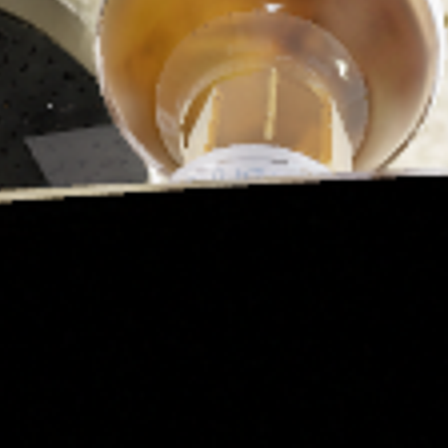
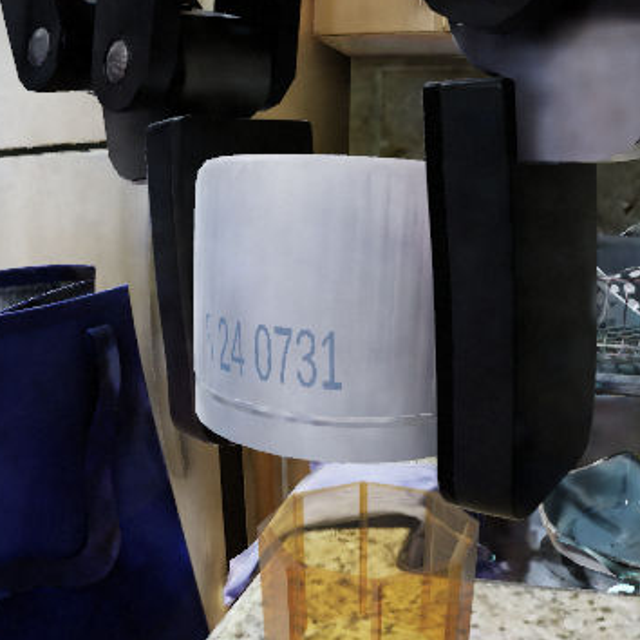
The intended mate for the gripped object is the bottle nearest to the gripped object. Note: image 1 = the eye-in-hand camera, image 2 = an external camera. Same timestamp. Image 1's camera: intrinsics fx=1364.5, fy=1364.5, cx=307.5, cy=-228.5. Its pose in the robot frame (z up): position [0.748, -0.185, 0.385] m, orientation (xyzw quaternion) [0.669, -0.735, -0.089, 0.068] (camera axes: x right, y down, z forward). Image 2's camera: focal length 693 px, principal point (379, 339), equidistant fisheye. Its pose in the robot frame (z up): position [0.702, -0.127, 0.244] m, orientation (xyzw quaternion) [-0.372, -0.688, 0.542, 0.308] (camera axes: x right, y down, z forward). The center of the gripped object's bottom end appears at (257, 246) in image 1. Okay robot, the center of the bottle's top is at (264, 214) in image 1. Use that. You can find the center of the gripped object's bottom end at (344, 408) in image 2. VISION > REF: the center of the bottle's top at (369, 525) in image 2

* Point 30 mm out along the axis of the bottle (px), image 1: (252, 344)
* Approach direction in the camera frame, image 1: [0.02, -0.22, 0.98]
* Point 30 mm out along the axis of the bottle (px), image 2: (373, 263)
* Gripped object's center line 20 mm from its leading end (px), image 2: (353, 211)
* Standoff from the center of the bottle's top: 15.5 mm
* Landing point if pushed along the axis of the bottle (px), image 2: (344, 540)
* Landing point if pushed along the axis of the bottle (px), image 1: (263, 186)
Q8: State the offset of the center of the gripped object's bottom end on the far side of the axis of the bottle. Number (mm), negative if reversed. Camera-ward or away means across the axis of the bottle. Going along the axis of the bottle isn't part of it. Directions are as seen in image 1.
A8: -4.5
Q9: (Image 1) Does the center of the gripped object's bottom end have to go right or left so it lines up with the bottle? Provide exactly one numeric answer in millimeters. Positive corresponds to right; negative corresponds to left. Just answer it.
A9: +0.5
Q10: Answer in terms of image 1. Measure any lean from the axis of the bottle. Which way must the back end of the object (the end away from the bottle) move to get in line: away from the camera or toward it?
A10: Toward it
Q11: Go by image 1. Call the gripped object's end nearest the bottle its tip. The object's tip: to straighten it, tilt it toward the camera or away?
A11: Away, by 2°.
